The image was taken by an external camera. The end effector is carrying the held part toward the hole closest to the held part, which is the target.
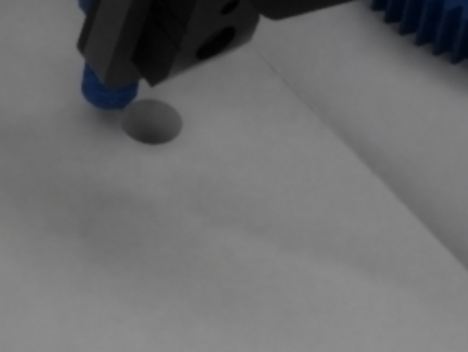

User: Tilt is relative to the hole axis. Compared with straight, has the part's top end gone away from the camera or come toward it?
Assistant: Toward
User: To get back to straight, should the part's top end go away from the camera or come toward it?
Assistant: Away
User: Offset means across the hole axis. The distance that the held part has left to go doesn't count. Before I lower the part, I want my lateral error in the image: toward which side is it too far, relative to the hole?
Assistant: The left.
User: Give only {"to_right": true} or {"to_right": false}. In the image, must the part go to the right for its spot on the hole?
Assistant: {"to_right": true}
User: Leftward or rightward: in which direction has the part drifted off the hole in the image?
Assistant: Leftward
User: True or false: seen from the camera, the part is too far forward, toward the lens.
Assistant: False
